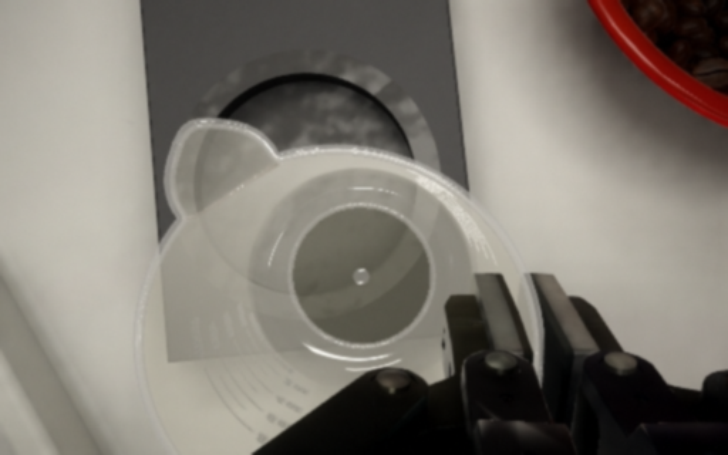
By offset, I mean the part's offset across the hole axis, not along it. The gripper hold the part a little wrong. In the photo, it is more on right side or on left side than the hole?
Right side

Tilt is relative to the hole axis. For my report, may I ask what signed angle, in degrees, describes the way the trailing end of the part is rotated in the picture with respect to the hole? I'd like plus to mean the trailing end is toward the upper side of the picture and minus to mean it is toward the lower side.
-10.5°

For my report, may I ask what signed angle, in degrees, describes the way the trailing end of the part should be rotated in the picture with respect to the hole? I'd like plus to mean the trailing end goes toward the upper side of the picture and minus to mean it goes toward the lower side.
+10.5°

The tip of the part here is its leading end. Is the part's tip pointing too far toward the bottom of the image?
No

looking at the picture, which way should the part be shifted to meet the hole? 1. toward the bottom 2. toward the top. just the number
2
